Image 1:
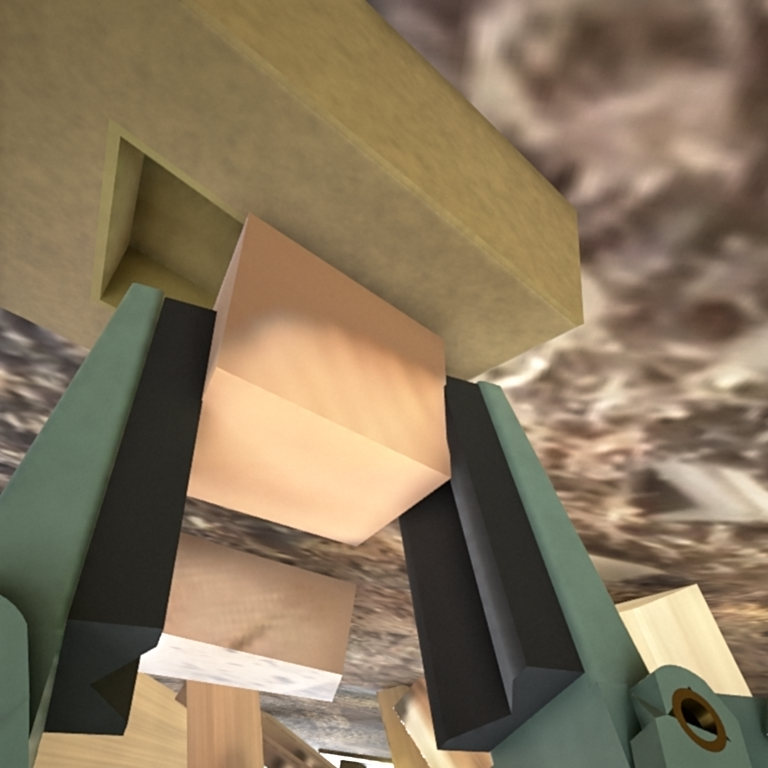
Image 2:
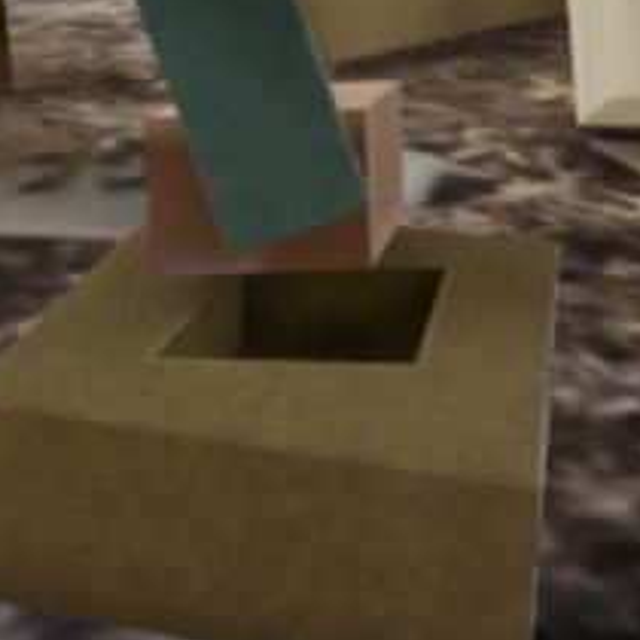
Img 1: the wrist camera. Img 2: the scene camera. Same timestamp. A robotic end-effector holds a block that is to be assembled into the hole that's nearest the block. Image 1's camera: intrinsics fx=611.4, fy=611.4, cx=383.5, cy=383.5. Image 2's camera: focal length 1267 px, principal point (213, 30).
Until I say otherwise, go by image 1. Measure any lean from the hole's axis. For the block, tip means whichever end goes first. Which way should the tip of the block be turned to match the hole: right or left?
Right
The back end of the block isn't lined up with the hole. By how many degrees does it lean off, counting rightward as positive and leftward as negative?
+6°
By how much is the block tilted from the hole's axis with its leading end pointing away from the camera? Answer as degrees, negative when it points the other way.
2
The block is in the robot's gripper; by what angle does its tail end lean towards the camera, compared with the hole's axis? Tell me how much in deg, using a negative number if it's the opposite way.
2
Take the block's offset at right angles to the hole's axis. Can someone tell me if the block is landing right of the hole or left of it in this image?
It's landing right of it.
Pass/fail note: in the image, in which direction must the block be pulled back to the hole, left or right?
Left
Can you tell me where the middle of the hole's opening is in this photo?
(220, 296)
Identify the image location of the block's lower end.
(317, 342)
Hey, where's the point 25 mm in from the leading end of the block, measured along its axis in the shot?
(304, 473)
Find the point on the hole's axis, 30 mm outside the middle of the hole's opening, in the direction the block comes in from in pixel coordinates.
(162, 447)
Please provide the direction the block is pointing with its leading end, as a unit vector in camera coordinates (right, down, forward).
[0.01, -0.82, 0.57]
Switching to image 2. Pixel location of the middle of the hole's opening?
(312, 309)
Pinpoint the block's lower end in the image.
(287, 243)
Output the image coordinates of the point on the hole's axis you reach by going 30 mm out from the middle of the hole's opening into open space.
(316, 130)
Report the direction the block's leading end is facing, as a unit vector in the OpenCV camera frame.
[0.04, 1.00, 0.08]
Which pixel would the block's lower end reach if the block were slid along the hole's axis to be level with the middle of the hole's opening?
(287, 268)
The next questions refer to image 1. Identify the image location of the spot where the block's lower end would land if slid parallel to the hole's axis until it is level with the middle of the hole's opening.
(322, 322)
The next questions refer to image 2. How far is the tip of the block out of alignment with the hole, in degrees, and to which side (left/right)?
3 degrees, right
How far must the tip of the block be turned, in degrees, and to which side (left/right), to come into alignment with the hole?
3 degrees, left
